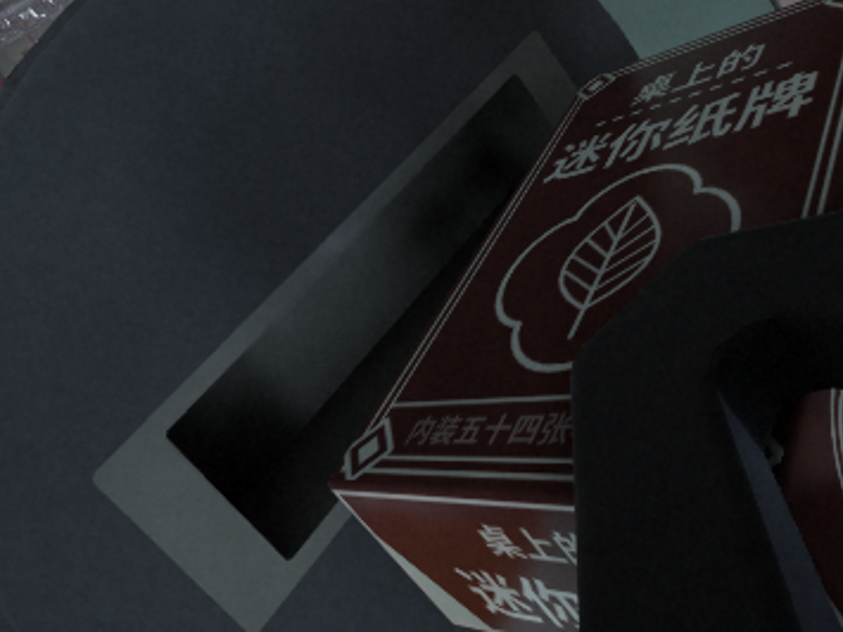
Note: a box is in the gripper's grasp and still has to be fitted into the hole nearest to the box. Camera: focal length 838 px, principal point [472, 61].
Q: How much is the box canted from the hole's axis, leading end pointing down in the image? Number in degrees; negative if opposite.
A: 13.3
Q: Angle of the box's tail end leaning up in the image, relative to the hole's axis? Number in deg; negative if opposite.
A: 13.3
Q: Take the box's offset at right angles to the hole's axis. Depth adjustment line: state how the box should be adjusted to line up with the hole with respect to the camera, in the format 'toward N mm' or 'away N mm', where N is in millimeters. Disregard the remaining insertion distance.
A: toward 3 mm
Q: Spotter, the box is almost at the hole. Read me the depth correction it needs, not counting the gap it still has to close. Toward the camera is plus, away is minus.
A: +3 mm
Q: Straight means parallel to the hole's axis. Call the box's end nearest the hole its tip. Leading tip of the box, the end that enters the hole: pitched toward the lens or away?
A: Toward the lens
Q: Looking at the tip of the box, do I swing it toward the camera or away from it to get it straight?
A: Away
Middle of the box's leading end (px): [532, 296]
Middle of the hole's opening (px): [415, 287]
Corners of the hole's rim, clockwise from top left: [515, 71], [593, 183], [288, 563], [163, 434]
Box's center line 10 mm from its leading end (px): [602, 285]
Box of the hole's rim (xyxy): [163, 71, 593, 563]
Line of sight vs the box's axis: 47.9°
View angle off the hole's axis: 30.1°
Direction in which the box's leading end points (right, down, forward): [-0.69, 0.30, 0.66]
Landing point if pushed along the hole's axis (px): [436, 279]
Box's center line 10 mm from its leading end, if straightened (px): [591, 306]
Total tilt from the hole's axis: 15.8°
